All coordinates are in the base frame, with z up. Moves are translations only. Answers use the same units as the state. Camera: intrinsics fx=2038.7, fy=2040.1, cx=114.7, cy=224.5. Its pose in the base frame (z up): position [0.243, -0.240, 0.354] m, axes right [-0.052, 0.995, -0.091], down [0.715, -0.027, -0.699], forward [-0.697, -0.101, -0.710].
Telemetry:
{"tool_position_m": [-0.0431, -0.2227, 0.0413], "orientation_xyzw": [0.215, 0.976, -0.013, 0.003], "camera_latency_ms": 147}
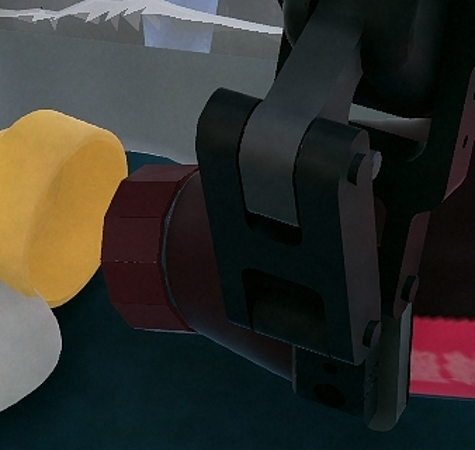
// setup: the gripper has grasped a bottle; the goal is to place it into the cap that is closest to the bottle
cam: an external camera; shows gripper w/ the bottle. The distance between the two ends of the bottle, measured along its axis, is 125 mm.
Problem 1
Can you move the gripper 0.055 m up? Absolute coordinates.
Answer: [-0.0431, -0.2227, 0.0963]

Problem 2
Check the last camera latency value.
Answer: 147 ms

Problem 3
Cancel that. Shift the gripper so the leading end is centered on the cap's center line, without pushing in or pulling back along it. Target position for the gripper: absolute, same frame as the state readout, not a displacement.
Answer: [-0.0430, -0.2227, 0.0407]
